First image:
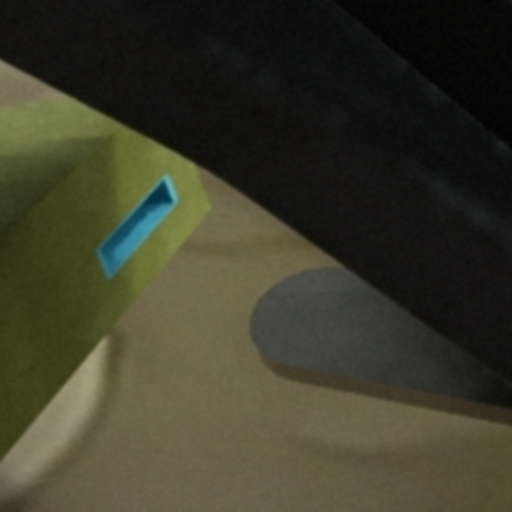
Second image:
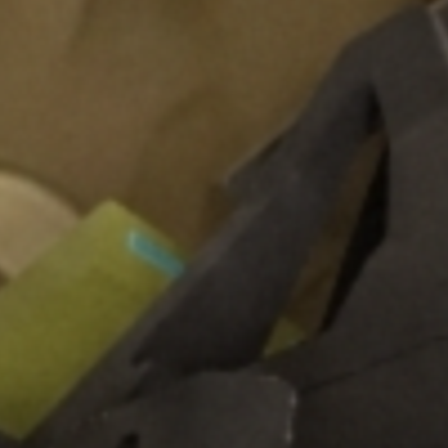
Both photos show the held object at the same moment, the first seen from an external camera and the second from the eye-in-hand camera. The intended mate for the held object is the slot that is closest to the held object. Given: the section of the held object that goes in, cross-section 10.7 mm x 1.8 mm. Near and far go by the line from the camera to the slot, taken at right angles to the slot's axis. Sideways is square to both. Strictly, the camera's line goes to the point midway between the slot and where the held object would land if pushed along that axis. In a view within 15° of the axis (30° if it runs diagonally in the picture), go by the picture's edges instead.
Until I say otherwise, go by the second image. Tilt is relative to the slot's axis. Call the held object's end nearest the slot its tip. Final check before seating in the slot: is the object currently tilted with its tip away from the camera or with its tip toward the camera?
It is tilted with its tip 7° toward the camera.
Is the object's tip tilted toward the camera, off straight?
Yes.
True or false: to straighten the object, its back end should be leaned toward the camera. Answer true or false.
true
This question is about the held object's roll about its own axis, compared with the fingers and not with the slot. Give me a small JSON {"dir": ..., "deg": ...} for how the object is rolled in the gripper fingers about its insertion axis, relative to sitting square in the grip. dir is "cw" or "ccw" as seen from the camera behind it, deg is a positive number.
{"dir": "ccw", "deg": 5}
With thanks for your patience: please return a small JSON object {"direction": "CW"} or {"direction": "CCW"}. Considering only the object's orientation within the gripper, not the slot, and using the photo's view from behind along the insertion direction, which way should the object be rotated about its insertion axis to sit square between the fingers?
{"direction": "CW"}
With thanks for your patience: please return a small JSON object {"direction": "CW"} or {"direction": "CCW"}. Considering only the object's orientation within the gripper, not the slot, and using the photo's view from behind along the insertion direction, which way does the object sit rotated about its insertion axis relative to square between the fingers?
{"direction": "CCW"}
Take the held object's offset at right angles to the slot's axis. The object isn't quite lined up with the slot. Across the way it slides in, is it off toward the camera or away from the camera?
away
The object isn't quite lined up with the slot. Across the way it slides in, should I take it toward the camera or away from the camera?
toward
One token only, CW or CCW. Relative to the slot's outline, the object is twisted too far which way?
CCW
